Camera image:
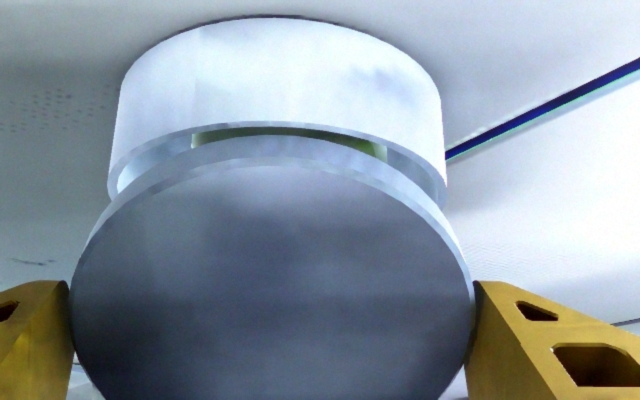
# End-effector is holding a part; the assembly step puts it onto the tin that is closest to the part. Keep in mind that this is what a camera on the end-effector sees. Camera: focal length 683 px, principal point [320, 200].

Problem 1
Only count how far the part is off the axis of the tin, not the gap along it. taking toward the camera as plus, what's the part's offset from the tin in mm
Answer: +3 mm

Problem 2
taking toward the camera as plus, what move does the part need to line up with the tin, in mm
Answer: -3 mm

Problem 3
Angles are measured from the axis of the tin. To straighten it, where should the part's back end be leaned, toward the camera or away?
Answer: It should be leaned away from the camera.

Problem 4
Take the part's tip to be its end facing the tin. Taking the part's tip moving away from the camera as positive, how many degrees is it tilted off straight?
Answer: 35°

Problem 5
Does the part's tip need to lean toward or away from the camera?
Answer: It needs to lean toward the camera.
